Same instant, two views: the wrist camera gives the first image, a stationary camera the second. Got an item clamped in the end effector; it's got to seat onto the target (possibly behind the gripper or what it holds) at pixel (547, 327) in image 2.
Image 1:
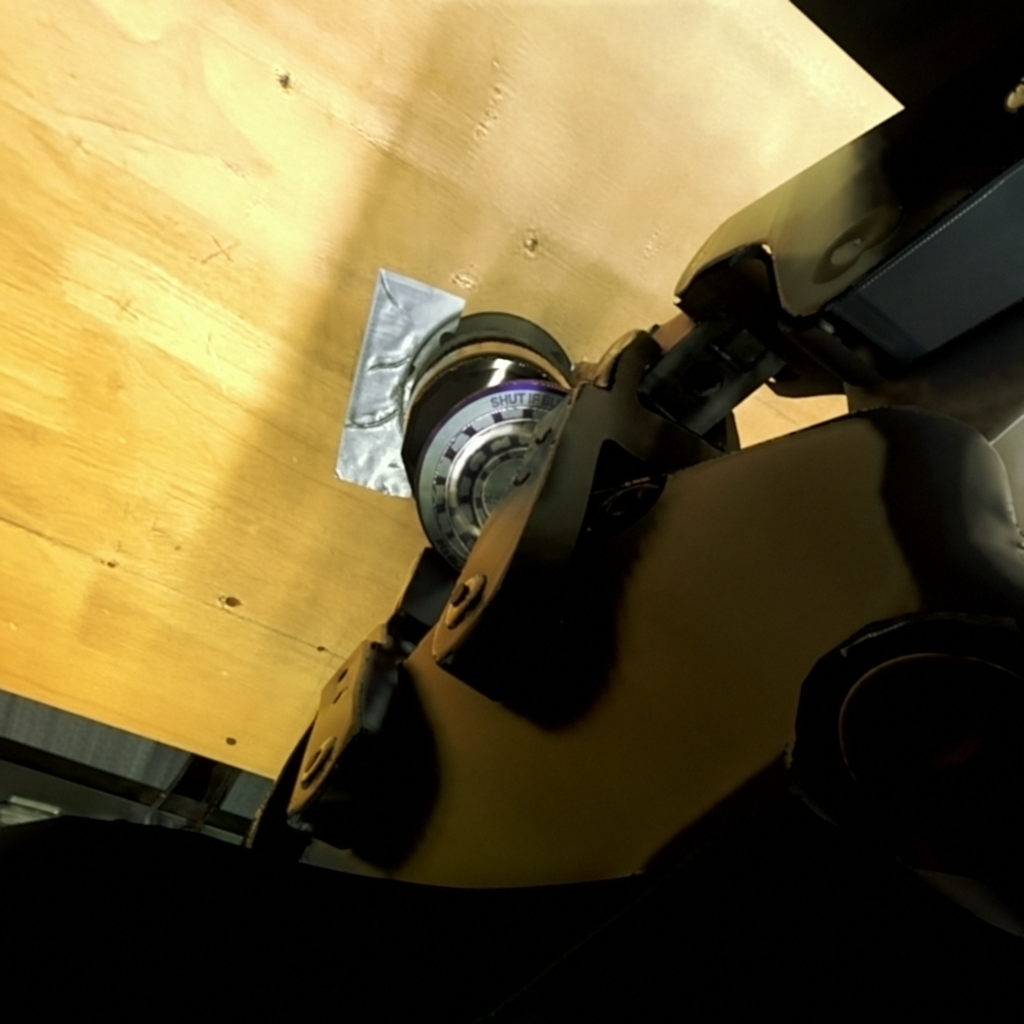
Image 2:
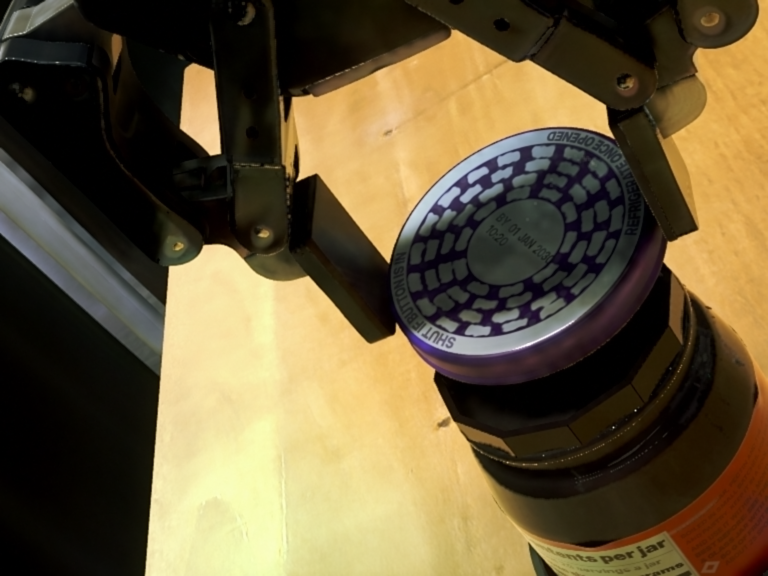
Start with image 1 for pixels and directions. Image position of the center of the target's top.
x=494, y=458
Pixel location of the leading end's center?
x=525, y=492
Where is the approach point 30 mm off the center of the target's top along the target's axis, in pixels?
x=494, y=484
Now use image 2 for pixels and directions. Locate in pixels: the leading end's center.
x=528, y=259
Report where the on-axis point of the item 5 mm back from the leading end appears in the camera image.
x=519, y=247
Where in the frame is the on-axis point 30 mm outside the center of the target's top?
x=484, y=241
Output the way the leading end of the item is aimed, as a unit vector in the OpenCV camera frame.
[0.49, 0.55, 0.68]
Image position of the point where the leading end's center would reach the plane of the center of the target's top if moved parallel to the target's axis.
x=547, y=287
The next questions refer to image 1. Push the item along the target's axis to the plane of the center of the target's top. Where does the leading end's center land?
x=523, y=483
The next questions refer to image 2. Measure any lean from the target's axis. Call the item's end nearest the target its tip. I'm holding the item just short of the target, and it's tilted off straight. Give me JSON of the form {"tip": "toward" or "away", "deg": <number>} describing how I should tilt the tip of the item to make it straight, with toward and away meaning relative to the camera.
{"tip": "toward", "deg": 8}
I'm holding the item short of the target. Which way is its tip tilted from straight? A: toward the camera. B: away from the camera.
B
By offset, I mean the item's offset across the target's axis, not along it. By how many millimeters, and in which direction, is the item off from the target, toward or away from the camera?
11.7 mm away from the camera
